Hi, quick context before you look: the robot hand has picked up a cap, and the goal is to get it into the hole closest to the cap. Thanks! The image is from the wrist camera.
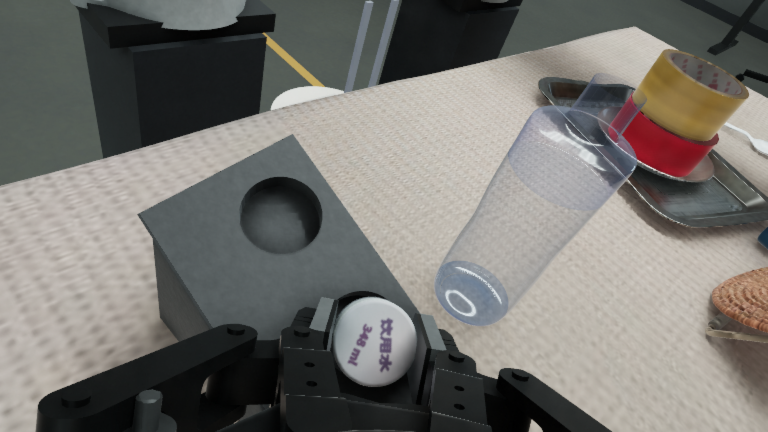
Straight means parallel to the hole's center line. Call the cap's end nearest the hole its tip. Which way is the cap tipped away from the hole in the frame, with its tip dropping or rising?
rising

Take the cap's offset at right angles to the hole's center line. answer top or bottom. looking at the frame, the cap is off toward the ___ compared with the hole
bottom

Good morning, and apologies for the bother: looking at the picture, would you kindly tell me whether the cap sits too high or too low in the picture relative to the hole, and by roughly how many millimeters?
Too low, by 2 mm

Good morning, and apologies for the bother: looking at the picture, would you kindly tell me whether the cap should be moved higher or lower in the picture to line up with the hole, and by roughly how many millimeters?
Higher, by 2 mm

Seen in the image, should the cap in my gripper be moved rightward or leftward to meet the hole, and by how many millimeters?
Leftward, 2 mm

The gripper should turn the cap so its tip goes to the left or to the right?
So the tip goes to the left.

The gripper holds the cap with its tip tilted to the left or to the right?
The tip is tilted to the right.
